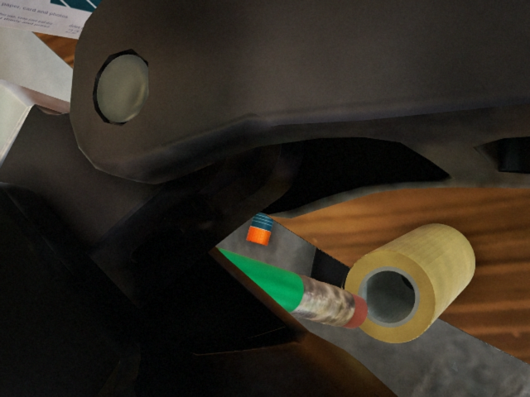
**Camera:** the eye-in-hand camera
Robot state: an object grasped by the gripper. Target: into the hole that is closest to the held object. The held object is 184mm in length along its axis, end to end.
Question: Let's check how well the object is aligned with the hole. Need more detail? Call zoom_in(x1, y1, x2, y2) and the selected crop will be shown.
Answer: zoom_in(270, 197, 470, 397)
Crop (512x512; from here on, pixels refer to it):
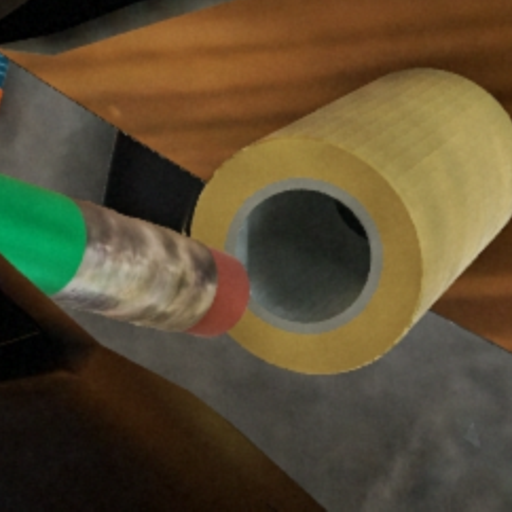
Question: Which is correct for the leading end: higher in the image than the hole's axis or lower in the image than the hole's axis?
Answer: Higher
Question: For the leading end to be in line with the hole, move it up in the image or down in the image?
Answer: Down
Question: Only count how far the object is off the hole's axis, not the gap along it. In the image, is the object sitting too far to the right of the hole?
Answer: No
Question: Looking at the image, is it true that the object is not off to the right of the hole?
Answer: Yes
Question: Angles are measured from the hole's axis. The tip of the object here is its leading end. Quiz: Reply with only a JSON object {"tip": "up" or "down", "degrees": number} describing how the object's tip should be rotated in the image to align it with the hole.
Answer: {"tip": "up", "degrees": 21}
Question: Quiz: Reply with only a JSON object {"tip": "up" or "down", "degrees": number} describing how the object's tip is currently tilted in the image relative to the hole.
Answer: {"tip": "down", "degrees": 21}
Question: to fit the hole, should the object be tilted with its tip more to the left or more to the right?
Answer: left
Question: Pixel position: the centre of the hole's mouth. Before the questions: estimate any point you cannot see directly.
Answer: (302, 256)
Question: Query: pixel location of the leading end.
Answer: (217, 295)
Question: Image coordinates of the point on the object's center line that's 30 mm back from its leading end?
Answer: (7, 237)
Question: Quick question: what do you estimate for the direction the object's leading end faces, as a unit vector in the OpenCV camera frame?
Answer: [0.68, 0.28, 0.67]
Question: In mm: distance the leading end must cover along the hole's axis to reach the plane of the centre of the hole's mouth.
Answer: 23 mm
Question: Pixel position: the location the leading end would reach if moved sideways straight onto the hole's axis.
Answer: (228, 312)
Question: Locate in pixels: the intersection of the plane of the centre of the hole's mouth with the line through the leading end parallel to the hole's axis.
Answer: (292, 241)
